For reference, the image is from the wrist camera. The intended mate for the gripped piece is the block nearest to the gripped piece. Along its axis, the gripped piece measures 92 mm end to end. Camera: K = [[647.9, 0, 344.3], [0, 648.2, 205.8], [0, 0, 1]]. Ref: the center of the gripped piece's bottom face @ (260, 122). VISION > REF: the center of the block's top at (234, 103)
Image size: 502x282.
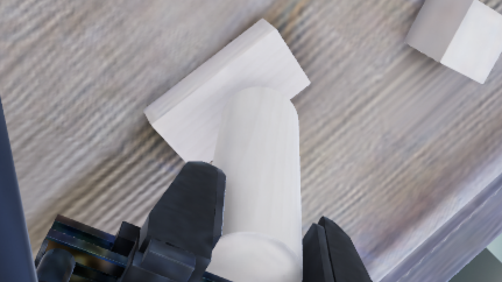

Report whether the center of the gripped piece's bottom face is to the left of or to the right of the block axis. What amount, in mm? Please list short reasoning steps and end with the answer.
Leading end at (260, 122), block at (234, 103)
Gap along the axis ≈ 14.5 mm
Pushed straight on, it lands at (247, 107)
Its miss has a component of 12.2 px right
Scale that way ≈ 2.43 px/mm
Offset = 12.2 / 2.43 = 5.0 mm
=> right, 5.0 mm
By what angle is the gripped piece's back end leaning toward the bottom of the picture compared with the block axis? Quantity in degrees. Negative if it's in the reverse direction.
0
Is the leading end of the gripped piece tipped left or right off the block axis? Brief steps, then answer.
Leading end at (260, 122)
50 mm back along its center line: (254, 192)
If it were straight, that would be at (313, 183)
The difference has a component of 56.3 px left
At about 2.94 px/mm, that's 56.3 / 2.94 = 19.1 mm
Its back end leans asin(19.1 / 50) = 22° that way, so its leading end points right
=> right
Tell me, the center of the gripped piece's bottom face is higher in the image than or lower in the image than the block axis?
lower
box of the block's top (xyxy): [150, 27, 311, 173]
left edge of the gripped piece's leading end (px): (221, 123)
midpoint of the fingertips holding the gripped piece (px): (251, 225)
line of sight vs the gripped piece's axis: 27°
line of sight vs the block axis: 29°
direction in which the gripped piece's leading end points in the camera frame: [-0.07, -0.56, 0.82]
